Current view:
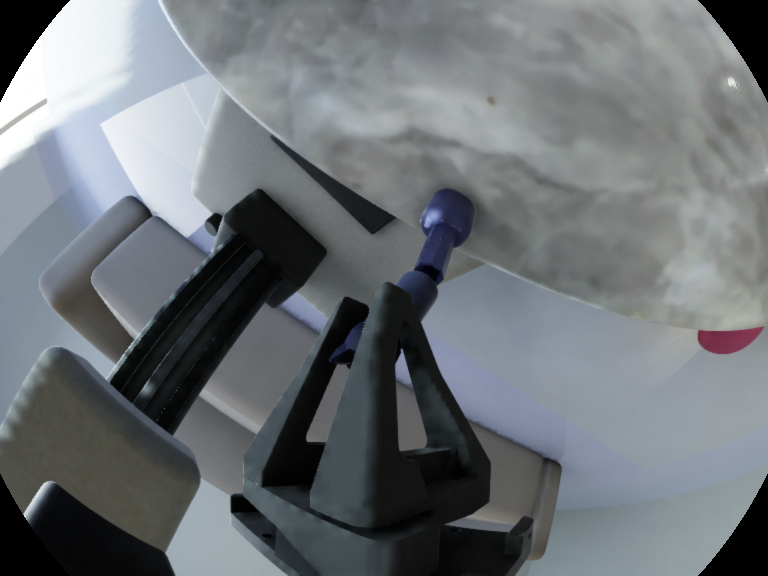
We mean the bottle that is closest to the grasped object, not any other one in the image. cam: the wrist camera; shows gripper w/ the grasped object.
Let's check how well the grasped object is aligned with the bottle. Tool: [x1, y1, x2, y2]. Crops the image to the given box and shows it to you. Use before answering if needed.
[380, 230, 480, 330]
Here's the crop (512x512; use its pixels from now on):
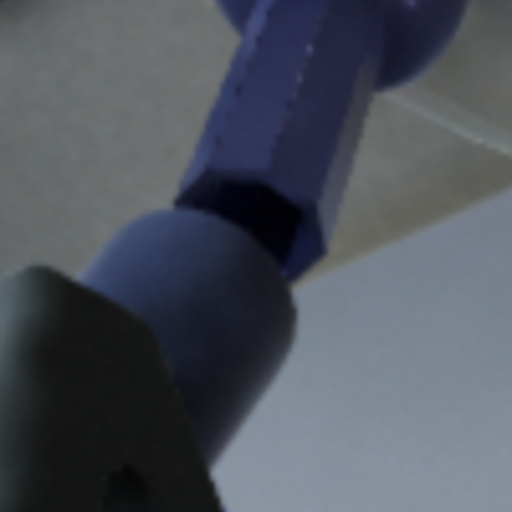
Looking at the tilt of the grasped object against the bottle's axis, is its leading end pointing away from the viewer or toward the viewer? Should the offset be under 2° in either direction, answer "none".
away
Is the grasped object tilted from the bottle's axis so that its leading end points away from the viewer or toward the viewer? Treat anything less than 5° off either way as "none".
away
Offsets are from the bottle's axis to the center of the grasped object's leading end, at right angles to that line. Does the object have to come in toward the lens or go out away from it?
in
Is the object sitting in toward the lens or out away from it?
out
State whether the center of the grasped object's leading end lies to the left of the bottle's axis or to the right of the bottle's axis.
left
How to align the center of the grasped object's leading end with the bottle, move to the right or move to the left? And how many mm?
right, 2.1 mm
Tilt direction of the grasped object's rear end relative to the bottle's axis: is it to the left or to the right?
left
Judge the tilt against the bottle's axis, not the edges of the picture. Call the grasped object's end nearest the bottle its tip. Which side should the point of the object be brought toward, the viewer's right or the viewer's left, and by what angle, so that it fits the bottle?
The viewer's left, 9°
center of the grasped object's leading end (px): (196, 303)
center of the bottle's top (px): (248, 228)
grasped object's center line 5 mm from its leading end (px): (176, 329)
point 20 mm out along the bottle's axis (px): (192, 374)
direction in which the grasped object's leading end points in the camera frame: [0.47, -0.49, 0.74]
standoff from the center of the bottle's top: 9.8 mm
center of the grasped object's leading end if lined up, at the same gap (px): (222, 297)
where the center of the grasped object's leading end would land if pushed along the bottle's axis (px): (223, 235)
